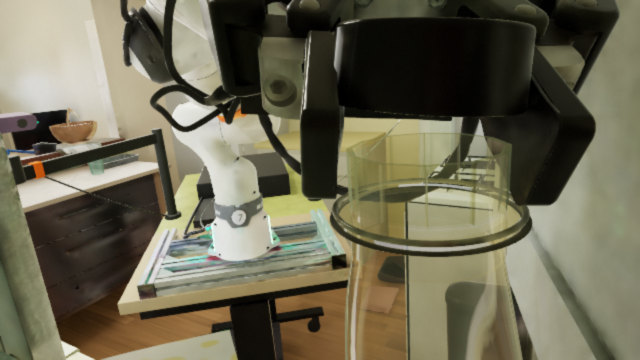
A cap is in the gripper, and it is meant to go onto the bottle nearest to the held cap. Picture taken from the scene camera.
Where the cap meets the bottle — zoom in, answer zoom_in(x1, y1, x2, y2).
zoom_in(290, 0, 570, 280)
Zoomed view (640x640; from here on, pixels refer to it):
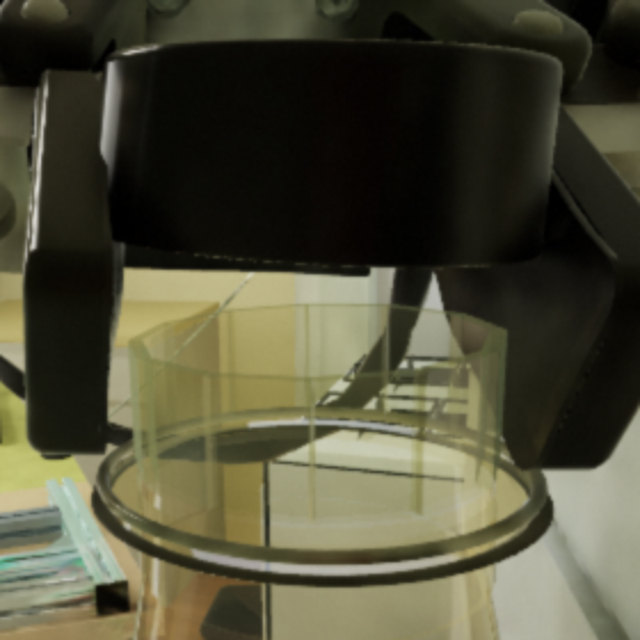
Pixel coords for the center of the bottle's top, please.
[307, 335]
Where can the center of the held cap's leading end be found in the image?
[303, 239]
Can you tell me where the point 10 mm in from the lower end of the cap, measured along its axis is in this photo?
[314, 129]
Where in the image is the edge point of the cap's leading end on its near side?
[303, 268]
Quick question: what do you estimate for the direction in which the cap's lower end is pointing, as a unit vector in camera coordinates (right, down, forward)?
[-0.02, 0.96, 0.29]
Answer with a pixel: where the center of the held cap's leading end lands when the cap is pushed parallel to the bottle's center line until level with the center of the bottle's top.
[304, 331]
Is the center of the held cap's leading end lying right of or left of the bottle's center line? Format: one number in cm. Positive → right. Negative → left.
0.0
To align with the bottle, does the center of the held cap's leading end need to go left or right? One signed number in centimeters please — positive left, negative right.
0.0
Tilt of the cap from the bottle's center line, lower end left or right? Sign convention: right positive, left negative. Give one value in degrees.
-6
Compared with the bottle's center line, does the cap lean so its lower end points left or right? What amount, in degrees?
6° left
